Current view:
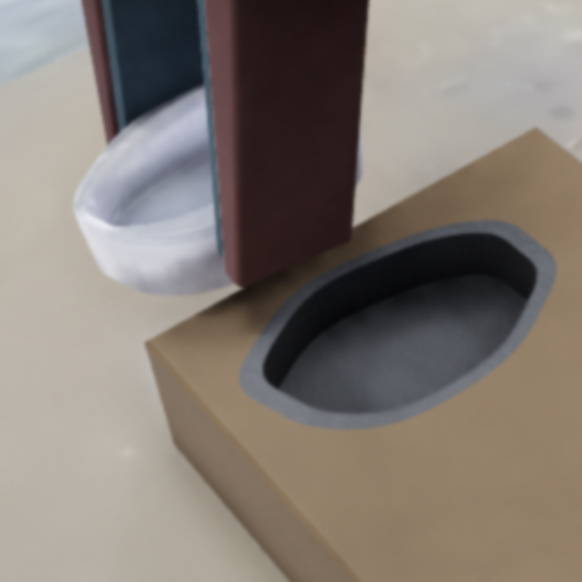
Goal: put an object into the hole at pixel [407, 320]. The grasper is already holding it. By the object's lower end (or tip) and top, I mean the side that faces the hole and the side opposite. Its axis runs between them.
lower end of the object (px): [237, 213]
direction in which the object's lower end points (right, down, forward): [0.00, 0.66, 0.75]
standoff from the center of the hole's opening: 6 mm
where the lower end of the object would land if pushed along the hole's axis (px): [241, 238]
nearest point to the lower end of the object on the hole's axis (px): [405, 296]
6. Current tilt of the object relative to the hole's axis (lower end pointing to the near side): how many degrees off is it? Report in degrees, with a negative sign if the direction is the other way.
0
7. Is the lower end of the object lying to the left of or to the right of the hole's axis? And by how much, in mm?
left, 25 mm
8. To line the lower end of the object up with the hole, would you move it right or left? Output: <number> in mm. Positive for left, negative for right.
-25
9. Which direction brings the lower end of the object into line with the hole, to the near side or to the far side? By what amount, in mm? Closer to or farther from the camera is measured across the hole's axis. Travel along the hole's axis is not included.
near side, 23 mm
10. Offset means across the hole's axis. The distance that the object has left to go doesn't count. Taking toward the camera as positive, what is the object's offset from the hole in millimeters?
-23 mm
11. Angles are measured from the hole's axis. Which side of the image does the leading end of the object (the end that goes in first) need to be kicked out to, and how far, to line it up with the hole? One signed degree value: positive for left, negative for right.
3°
